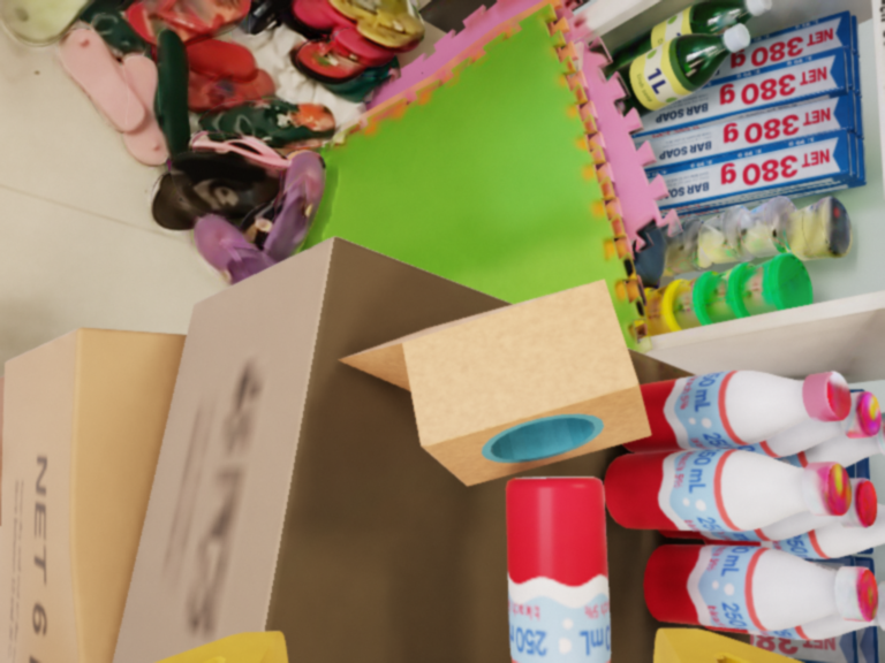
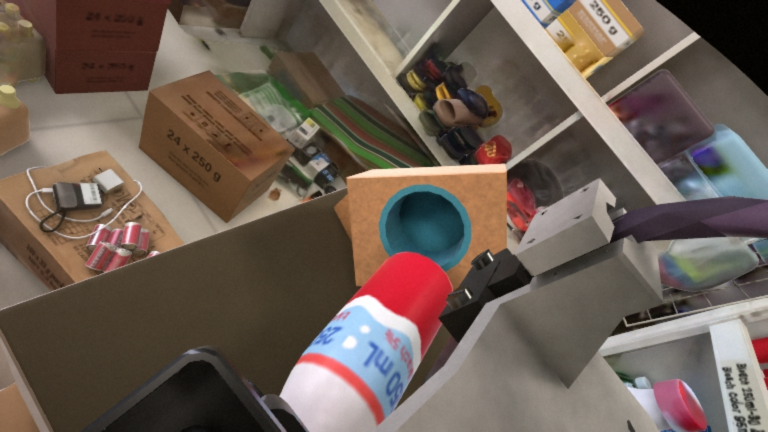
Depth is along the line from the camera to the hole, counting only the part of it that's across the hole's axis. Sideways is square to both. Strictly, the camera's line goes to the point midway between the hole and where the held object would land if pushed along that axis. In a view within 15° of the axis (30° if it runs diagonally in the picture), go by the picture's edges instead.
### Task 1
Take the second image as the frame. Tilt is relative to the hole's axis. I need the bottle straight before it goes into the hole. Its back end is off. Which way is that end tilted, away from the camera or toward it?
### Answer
Away from the camera.
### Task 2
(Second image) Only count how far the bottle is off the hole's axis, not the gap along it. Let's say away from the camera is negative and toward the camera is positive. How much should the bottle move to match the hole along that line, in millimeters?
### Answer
+25.5 mm
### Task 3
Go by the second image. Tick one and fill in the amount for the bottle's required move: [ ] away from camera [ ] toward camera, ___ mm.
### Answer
Toward camera, 25.5 mm
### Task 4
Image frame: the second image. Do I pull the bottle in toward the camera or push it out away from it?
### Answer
Pull it in toward the camera, 25.5 mm.
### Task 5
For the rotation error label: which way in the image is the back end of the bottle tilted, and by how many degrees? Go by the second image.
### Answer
Left, 4°
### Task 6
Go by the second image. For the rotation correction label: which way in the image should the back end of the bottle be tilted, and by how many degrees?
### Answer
Right, 4°
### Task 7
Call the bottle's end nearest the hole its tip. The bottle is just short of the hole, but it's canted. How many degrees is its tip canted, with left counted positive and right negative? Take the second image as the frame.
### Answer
-4°
